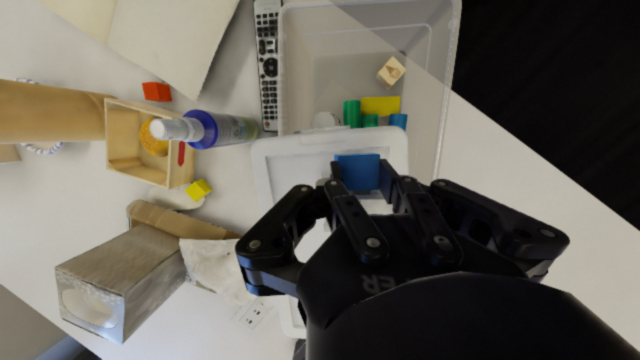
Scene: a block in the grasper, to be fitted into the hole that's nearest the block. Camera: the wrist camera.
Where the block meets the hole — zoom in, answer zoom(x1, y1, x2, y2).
zoom(310, 110, 410, 210)
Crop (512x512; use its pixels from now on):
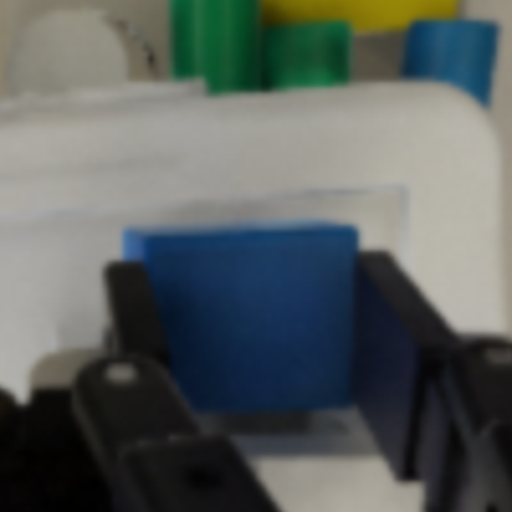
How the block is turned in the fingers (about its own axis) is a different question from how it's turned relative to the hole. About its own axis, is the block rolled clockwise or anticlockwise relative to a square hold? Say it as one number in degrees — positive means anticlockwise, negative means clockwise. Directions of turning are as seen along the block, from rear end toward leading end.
1
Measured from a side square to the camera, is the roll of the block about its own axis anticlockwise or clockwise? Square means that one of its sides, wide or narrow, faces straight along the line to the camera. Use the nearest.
Anticlockwise
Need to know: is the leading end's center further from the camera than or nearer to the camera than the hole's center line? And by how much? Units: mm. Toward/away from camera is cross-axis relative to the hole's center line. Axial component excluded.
Unclear from this view: somewhere between 8.0 mm nearer and 5.0 mm further. A closer look or another angle would help.
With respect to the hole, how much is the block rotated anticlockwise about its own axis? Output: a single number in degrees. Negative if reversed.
0
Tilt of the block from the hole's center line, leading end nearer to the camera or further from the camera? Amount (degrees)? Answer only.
1° nearer
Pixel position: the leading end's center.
(234, 400)
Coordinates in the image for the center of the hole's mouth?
(231, 419)
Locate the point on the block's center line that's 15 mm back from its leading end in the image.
(235, 314)
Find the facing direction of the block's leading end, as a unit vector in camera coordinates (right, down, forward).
[0.03, 0.98, 0.21]
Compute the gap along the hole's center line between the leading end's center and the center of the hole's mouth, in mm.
3.9
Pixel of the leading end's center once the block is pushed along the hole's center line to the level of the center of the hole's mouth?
(234, 422)
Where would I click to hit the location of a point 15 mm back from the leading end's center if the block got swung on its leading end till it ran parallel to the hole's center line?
(237, 314)
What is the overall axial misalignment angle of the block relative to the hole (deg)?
2
